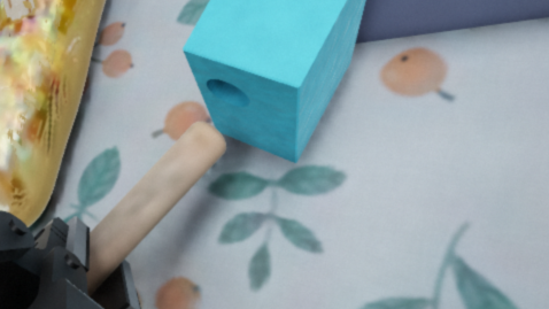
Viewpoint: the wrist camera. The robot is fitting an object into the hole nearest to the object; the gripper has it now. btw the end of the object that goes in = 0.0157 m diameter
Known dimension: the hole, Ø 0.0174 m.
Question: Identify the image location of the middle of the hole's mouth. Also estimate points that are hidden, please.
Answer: (227, 93)

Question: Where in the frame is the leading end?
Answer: (216, 130)

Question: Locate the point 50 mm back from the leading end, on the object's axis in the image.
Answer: (122, 229)

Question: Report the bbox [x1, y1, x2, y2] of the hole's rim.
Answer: [206, 79, 250, 106]

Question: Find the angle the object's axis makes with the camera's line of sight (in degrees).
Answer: 74°

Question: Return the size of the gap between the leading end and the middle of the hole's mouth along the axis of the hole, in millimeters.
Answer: 12.7 mm

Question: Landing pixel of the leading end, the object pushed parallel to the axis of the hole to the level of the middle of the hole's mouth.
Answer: (232, 101)

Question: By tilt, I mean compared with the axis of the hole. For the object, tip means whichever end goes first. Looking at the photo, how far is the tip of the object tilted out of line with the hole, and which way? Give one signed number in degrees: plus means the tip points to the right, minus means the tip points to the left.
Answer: 14°

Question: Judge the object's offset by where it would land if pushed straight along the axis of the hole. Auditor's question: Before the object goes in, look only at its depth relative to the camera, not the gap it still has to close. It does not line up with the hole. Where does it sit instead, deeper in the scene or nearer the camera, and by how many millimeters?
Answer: Deeper in the scene, 4.8 mm
